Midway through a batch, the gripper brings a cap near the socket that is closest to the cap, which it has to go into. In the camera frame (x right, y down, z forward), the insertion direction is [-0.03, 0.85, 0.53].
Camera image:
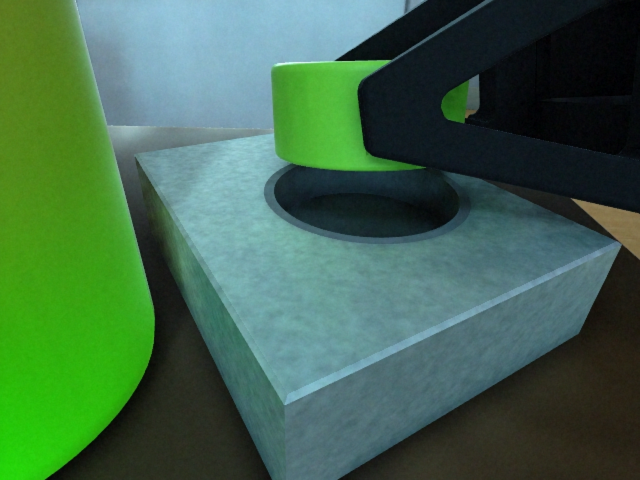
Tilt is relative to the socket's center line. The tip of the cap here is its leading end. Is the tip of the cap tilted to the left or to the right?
The tip is tilted to the right.

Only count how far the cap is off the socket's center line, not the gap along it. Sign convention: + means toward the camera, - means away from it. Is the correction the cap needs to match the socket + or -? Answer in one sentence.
The correction is +.

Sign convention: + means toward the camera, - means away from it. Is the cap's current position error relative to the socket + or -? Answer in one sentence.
The error is -.

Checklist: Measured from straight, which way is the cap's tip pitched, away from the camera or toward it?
The tip is pitched 9° toward the camera.

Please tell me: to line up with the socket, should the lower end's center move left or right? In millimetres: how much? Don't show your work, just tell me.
0.9 mm right

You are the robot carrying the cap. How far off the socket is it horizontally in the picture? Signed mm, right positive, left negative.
-0.9 mm
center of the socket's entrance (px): (365, 189)
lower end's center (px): (365, 151)
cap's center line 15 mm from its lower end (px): (367, 92)
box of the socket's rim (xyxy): [274, 157, 460, 237]
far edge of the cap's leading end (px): (368, 138)
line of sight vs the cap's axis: 80°
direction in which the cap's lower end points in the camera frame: [0.01, 0.93, 0.38]
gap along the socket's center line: 9.2 mm
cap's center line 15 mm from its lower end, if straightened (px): (371, 93)
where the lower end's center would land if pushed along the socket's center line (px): (363, 183)
